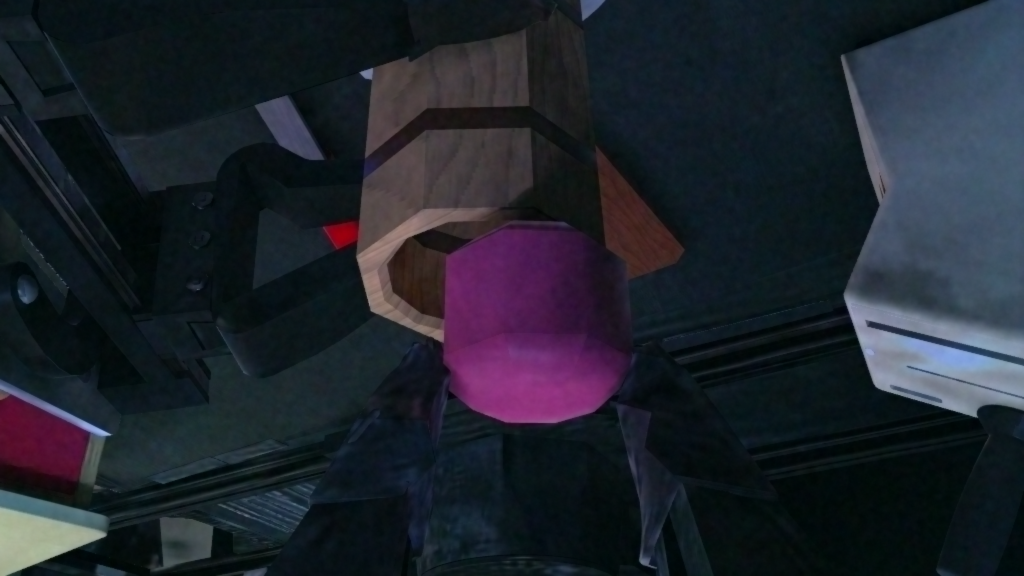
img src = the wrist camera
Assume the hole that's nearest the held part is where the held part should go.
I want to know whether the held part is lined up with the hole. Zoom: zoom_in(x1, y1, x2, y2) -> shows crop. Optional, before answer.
zoom_in(250, 20, 800, 570)
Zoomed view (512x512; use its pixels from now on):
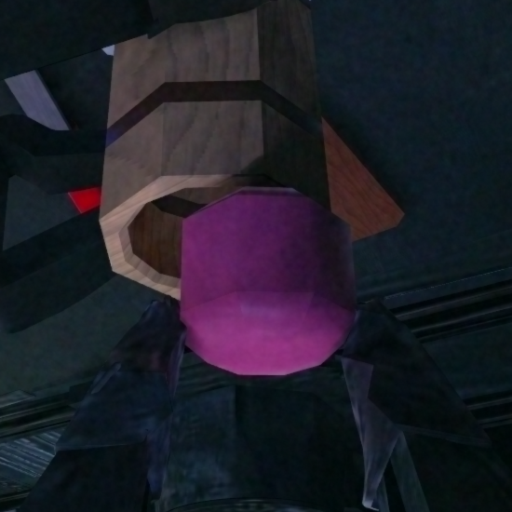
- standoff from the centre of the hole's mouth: 5 mm
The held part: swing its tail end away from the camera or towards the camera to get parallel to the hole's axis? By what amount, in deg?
towards, 5°
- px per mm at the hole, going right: 5.3
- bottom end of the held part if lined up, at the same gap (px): (217, 267)
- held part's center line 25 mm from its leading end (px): (266, 355)
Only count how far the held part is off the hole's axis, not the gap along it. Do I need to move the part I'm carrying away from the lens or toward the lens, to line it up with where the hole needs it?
I need to move it away from the lens.
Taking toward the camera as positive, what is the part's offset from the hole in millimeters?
16 mm
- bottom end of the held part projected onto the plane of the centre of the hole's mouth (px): (262, 191)
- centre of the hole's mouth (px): (217, 243)
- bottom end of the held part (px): (263, 215)
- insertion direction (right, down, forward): [-0.02, -0.84, 0.54]
